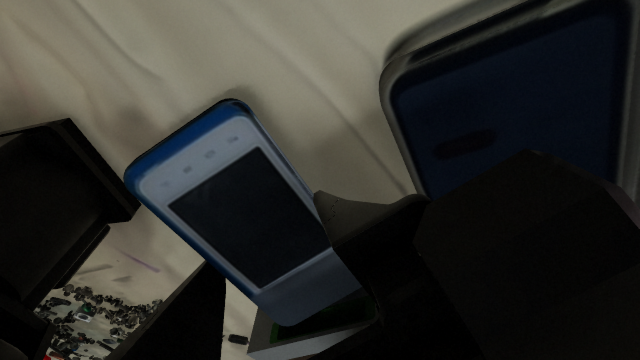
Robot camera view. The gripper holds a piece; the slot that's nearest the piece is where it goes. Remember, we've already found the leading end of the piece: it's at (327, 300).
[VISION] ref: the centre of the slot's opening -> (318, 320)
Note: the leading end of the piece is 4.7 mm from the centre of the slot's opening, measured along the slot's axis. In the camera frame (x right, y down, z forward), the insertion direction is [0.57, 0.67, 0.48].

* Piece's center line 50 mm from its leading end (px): (279, 247)
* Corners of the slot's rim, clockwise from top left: (279, 321), (364, 298), (365, 318), (276, 340)
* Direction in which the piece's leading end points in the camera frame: [0.51, 0.73, 0.45]
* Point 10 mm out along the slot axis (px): (308, 312)
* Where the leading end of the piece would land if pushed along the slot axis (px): (331, 303)
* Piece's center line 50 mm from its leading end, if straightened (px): (273, 254)
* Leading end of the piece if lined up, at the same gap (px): (314, 316)

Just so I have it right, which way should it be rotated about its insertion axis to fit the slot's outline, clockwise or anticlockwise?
Clockwise

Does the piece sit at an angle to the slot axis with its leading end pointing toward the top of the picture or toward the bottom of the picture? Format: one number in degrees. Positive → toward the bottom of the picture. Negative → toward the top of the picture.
5
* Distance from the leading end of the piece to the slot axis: 12.2 mm
